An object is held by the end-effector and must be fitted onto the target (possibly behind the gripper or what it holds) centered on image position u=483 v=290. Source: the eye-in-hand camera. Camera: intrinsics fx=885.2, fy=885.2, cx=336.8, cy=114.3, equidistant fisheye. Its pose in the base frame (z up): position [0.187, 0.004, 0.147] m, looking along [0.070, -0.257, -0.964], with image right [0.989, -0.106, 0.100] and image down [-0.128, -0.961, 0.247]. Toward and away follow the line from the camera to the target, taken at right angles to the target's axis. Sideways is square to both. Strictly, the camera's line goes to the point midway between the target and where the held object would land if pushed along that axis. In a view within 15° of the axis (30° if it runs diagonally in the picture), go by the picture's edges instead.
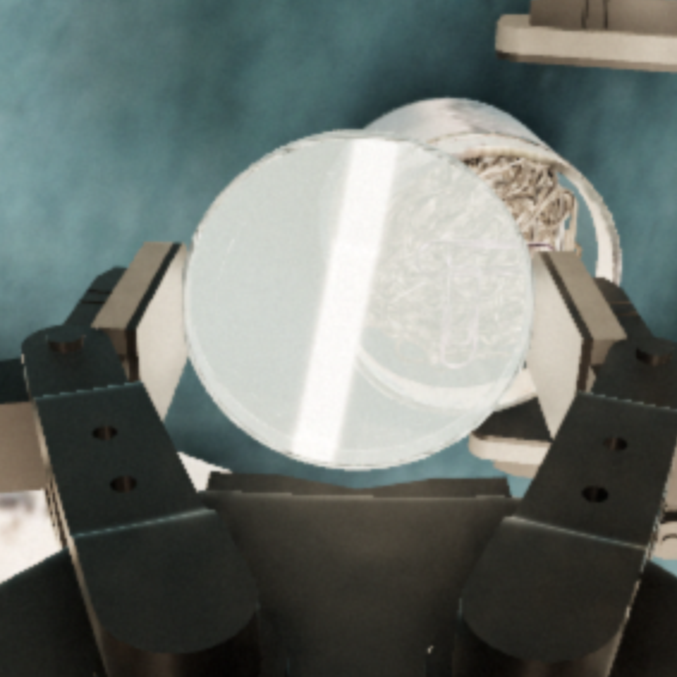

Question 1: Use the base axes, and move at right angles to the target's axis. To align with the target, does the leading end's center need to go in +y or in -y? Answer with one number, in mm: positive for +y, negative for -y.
-5.5
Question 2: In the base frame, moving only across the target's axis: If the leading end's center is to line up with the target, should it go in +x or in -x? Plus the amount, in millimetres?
+x, 24.3 mm
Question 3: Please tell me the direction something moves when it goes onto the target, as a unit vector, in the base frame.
[0.00, 0.00, -1.00]
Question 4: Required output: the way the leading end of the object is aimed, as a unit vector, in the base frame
[0.11, -0.15, -0.98]
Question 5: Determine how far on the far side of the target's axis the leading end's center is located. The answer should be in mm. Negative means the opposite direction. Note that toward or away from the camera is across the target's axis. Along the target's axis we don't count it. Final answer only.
-12.3
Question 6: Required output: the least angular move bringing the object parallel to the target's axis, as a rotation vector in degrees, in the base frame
[8, 6, 0]
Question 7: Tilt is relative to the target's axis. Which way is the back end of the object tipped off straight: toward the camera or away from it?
The back end is tipped toward the camera.
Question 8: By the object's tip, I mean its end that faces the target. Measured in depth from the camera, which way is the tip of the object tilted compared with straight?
Away from the camera
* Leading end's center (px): (358, 299)
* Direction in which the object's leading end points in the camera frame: [0.02, -0.12, 0.99]
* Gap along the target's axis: 6.6 mm
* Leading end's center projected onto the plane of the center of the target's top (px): (353, 284)
